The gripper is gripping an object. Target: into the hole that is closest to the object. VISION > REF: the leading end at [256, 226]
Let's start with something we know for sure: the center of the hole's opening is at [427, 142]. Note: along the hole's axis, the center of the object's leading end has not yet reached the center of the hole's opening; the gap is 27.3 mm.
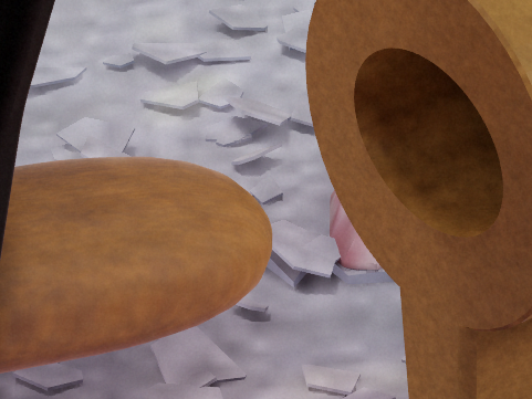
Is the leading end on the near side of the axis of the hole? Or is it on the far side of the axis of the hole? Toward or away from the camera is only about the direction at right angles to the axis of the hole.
Far side
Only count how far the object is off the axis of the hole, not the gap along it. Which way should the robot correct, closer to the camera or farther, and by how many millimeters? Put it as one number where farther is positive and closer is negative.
-3 mm
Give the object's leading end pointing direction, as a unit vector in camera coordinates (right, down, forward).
[0.76, -0.10, 0.64]
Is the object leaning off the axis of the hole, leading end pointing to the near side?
No
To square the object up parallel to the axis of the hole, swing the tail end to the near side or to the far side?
Far side
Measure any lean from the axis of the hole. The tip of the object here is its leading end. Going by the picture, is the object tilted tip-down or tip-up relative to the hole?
tip-down
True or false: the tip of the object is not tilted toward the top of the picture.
True
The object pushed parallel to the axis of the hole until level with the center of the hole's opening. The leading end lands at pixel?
[419, 158]
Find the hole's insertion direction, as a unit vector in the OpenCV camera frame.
[0.77, -0.30, 0.57]
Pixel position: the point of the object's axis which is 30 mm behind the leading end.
[65, 259]
